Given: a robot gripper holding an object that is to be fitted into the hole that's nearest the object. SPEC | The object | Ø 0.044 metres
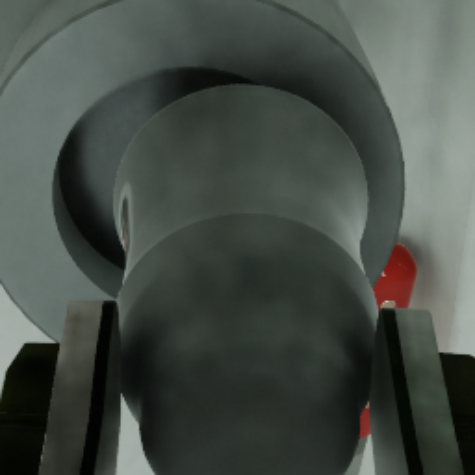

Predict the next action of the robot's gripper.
Tilt the object's tail end 2° to the near side, pivoting on its leading end. Move the object 9 mm left. Then guide it straight in.

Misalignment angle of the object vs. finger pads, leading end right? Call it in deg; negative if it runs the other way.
-1
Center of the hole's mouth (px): x=189, y=197
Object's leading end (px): x=240, y=200
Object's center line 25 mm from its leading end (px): x=243, y=270
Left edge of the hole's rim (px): x=52, y=205
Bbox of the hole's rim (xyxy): [52, 67, 325, 318]
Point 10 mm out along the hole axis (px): x=190, y=221
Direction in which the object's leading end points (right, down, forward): [-0.01, -0.39, 0.92]
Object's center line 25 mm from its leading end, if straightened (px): x=247, y=264
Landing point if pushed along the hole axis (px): x=239, y=191
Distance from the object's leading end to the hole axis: 9 mm
